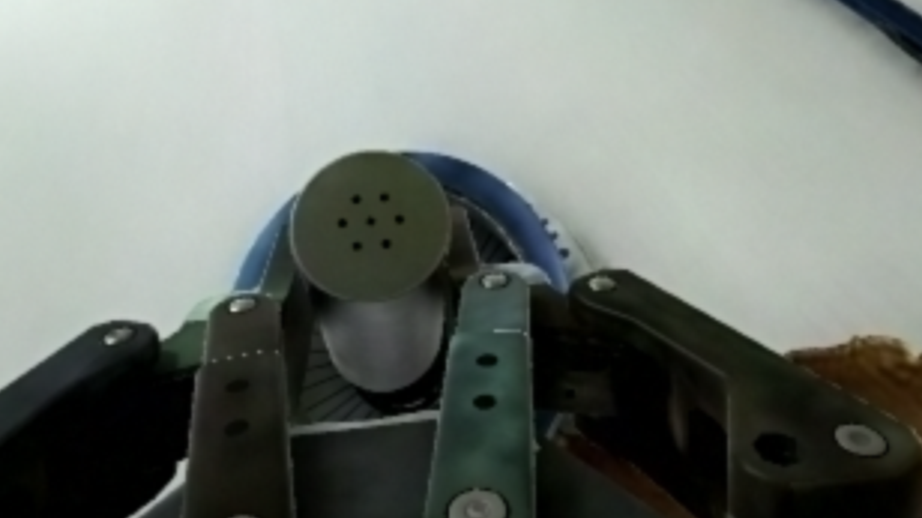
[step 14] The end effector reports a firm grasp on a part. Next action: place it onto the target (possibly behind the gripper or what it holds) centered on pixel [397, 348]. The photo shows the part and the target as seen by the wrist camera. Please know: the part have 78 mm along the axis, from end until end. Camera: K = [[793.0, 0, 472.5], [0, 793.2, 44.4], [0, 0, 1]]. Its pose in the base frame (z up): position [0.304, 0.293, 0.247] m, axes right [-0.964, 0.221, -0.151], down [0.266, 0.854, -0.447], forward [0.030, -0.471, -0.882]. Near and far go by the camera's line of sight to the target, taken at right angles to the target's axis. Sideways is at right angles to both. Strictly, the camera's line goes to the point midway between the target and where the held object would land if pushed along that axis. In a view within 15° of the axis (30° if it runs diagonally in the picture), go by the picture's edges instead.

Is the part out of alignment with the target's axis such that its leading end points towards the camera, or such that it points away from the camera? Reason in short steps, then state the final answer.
Leading end at (384, 330)
50 mm back along its center line: (377, 269)
If it were straight, that would be at (327, 300)
The difference has a component of 27.9 px towards the camera
At about 4.26 px/mm, that's 27.9 / 4.26 = 6.5 mm
Its tail end leans asin(6.5 / 50) = 7° that way, so its leading end points away from the camera
Answer: Away
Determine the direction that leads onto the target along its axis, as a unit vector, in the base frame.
[0.00, 0.00, -1.00]
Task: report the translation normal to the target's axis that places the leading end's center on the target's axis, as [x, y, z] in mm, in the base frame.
[-1.6, 4.6, 0.0]
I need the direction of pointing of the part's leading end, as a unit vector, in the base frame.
[0.23, 0.08, -0.97]
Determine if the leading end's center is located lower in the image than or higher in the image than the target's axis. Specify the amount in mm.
Higher, 2.6 mm
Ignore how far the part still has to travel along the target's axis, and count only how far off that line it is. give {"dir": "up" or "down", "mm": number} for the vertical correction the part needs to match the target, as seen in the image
{"dir": "down", "mm": 2.6}
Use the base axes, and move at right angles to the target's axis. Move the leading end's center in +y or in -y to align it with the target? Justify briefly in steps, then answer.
Move down in the image ≈ 2.6 mm, along [0.61, 0.79, 0.00]
Move away from the camera ≈ -4.1 mm, along [0.79, -0.61, 0.00]
y: 2.6 × 0.79 + -4.1 × -0.61 = 4.6 mm
Answer: +y
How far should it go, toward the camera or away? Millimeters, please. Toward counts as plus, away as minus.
+4.1 mm
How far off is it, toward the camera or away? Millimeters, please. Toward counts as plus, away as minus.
-4.1 mm
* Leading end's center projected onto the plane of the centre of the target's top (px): (389, 332)
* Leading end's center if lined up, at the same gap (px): (393, 346)
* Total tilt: 14 deg
